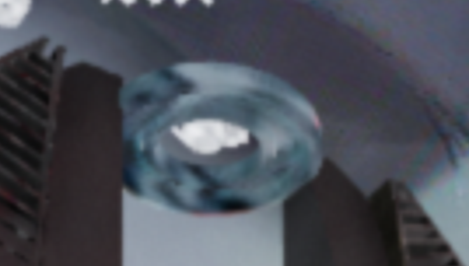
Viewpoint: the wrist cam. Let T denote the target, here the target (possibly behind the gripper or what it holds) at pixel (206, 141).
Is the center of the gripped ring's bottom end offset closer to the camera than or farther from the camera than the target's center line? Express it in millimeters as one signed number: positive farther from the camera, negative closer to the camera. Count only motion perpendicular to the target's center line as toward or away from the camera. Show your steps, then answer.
Leading end at (209, 135), target at (206, 141)
Gap along the axis ≈ 2.7 mm
Pushed straight on, it lands at (209, 125)
Its miss has a component of 16.5 px closer to the camera
Scale that way ≈ 2.77 px/mm
Offset = 16.5 / 2.77 = 6.0 mm
Final answer: -6.0
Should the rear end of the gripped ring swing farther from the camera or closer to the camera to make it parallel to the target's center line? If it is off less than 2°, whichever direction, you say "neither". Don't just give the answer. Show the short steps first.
If it were straight, the gripped ring would be seen about 53° from end-on
It's seen about 53° from end-on
Its rear end leans 53 - 53 = 0°
Final answer: neither
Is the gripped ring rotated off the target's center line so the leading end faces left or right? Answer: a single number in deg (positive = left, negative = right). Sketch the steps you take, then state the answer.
Leading end at (209, 135)
10 mm back along its center line: (208, 174)
If it were straight, that would be at (208, 174)
The difference has a component of 0.0 px right
At about 4.84 px/mm, that's 0.0 / 4.84 = 0.0 mm
Its rear end leans asin(0.0 / 10) = 0° that way
Final answer: 0
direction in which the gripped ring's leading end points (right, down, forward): [0.04, -0.72, 0.69]
